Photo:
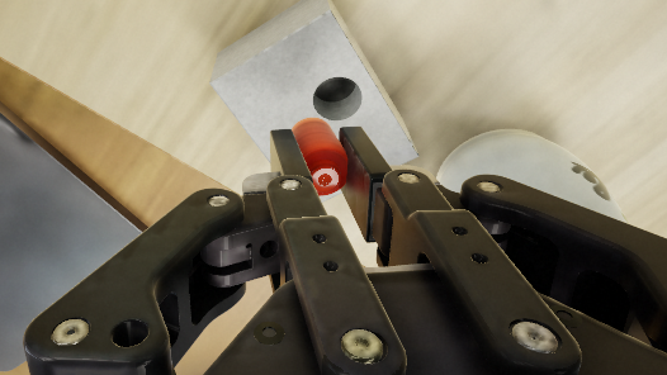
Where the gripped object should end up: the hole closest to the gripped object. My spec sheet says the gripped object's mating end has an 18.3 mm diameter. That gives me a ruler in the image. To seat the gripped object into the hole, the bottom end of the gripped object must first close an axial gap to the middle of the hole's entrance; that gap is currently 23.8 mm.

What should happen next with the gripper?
Tilt the gripped object's rear end 6 degrees to the left, pivoting on its leading end. Shift the gripped object 12 mm to the right and 1 mm toward the viewer. Then guide it straight in.
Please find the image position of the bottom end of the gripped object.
(310, 136)
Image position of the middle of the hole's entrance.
(337, 99)
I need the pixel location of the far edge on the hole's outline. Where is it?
(340, 120)
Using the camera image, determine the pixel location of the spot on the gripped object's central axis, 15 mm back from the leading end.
(317, 158)
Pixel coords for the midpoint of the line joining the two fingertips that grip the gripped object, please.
(315, 155)
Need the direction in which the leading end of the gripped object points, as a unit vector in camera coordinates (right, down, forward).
[-0.03, -0.47, 0.88]
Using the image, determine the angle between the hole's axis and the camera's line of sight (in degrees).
27
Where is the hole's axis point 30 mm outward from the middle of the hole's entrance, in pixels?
(346, 137)
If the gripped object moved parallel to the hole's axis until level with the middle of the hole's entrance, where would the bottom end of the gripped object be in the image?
(307, 106)
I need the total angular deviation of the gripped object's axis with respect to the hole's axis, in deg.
6
